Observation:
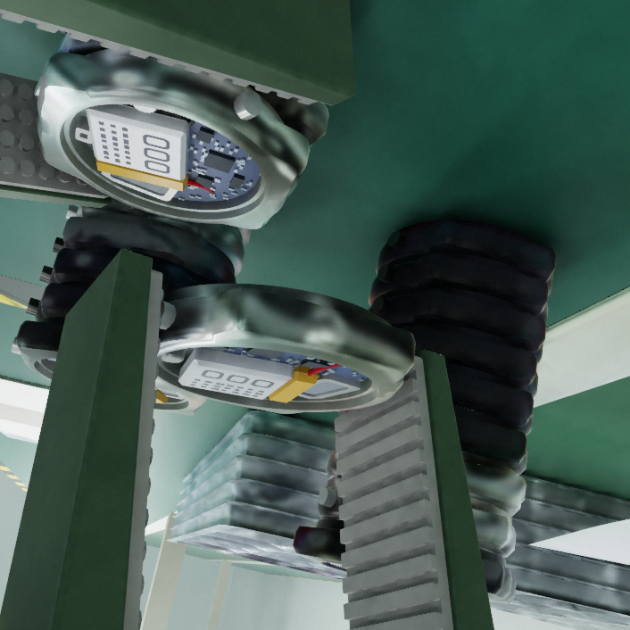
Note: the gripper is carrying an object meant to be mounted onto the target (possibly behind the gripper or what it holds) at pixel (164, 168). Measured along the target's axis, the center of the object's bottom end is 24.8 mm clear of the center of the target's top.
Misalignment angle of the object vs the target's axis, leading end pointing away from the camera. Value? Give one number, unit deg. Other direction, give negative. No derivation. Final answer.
1
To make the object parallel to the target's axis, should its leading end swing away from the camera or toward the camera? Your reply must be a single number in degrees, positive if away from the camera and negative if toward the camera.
-1
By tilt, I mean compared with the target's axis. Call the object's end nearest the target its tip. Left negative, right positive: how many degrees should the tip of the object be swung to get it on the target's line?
5°
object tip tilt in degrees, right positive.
-5
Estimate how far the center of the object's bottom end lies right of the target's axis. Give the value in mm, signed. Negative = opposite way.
25.0
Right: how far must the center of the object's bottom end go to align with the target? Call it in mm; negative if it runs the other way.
-25.0
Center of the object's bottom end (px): (271, 328)
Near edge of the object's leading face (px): (295, 284)
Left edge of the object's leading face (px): (145, 308)
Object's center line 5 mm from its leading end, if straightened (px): (265, 356)
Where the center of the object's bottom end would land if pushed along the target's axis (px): (299, 200)
